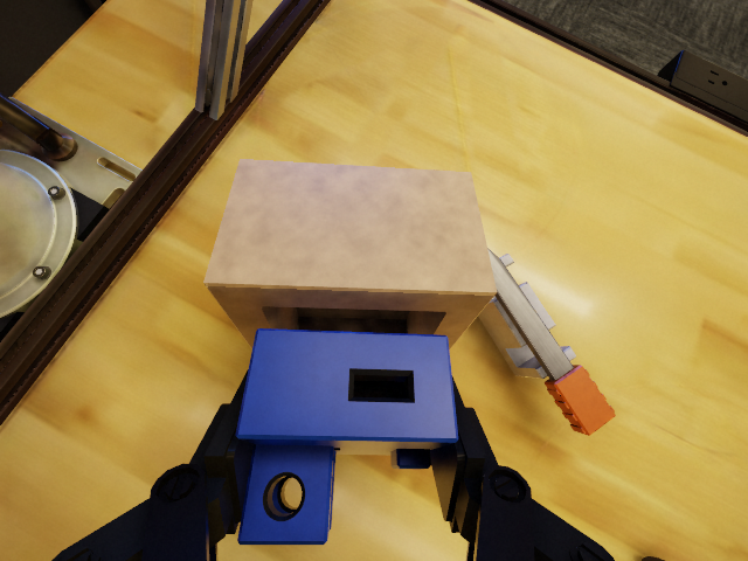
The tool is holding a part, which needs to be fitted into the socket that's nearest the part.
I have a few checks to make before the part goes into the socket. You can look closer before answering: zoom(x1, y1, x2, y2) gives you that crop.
zoom(160, 181, 540, 561)
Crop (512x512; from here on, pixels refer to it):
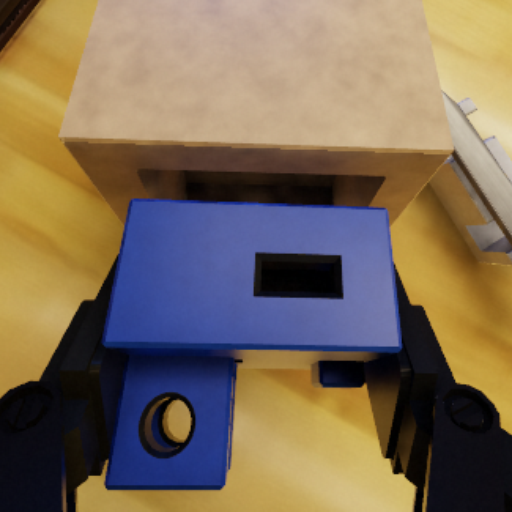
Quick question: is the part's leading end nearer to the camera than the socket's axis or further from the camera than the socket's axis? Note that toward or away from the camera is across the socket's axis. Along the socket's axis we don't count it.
nearer
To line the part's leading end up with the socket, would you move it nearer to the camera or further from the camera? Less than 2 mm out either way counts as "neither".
further
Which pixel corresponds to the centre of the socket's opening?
(260, 224)
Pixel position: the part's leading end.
(258, 247)
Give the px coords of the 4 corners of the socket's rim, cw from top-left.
(134, 168), (387, 176), (336, 258), (178, 255)
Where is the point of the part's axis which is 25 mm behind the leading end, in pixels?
(254, 334)
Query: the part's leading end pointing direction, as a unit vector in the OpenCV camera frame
[0.01, -0.86, 0.50]
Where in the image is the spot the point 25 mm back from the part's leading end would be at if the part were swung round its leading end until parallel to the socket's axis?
(256, 334)
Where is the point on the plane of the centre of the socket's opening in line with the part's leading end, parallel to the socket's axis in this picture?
(259, 215)
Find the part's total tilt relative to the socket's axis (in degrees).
1
